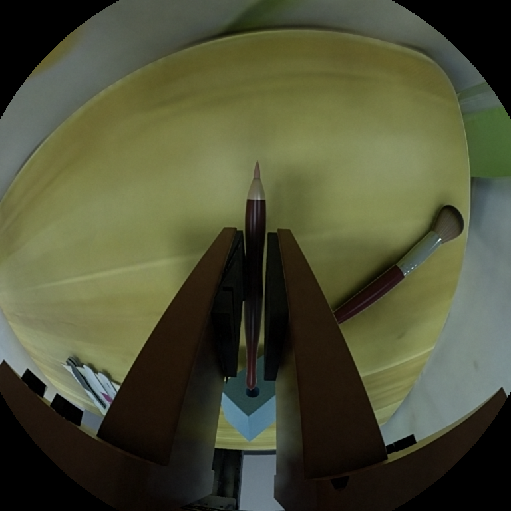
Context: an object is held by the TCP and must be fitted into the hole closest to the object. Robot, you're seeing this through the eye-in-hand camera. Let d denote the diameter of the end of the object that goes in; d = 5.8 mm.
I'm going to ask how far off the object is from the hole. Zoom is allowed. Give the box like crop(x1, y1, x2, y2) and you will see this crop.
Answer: crop(200, 340, 300, 440)
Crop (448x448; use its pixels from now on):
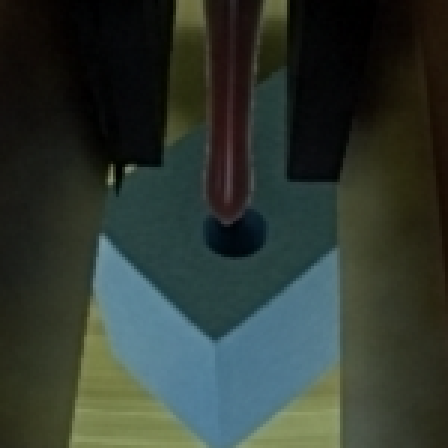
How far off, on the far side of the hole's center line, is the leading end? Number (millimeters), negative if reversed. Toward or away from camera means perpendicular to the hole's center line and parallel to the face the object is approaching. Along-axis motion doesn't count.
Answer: -9.0
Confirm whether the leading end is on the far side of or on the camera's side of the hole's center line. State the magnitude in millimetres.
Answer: 9.0 mm to the camera's side
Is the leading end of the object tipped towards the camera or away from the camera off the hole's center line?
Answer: towards
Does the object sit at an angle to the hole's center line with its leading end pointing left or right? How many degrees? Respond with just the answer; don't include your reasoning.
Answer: 1° left
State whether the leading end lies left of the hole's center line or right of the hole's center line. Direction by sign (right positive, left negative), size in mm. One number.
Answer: -1.0
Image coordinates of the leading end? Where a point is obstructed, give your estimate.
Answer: (227, 222)
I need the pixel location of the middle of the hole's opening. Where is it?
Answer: (235, 231)
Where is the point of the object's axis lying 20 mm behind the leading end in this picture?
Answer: (229, 126)
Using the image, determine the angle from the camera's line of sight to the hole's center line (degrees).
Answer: 30
